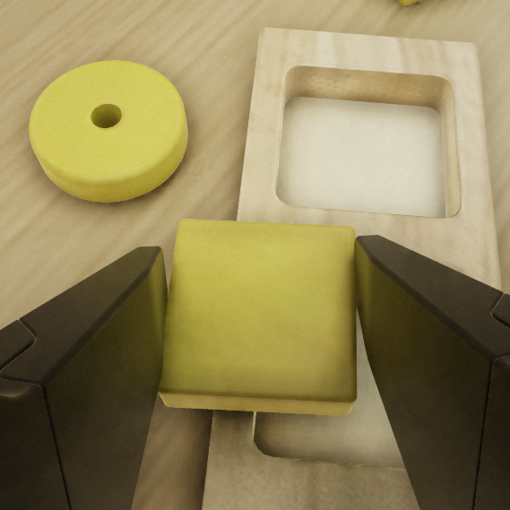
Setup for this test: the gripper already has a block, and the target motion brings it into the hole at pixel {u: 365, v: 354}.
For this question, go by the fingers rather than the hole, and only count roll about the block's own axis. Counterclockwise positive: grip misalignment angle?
-6°
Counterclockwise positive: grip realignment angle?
+6°
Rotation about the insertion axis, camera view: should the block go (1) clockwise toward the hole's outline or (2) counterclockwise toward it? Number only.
1
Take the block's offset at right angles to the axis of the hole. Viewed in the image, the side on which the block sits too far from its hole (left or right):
Left
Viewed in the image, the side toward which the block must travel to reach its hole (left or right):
Right
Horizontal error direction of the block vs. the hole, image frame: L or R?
L
